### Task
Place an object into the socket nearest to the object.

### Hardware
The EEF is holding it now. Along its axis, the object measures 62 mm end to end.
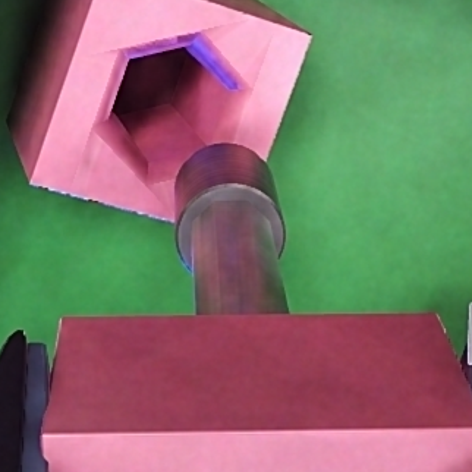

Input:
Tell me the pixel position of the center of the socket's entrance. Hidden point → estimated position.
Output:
[173, 109]

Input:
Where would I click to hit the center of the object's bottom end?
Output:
[224, 190]

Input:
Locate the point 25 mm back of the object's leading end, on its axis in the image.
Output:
[236, 281]

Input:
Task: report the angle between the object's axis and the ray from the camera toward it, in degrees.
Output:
20

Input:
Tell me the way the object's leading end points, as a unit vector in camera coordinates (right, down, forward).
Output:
[-0.04, -0.26, 0.97]

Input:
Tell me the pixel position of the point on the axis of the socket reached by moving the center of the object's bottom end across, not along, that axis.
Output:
[183, 120]

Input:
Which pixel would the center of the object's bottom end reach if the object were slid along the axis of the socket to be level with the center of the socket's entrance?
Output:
[213, 176]

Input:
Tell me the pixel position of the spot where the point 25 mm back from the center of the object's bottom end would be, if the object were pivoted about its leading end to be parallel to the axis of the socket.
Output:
[292, 273]

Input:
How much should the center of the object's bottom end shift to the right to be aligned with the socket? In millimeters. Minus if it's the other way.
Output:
-4.7

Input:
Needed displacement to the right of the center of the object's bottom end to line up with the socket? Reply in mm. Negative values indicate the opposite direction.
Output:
-4.7

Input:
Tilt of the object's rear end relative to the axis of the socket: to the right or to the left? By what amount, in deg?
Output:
12° left

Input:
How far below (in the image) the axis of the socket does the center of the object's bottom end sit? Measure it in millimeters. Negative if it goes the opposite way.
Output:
+8.5

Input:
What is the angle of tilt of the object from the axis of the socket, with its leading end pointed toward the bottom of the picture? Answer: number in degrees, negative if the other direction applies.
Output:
-1

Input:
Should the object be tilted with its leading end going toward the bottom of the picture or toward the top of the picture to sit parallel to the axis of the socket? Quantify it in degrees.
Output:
1° down
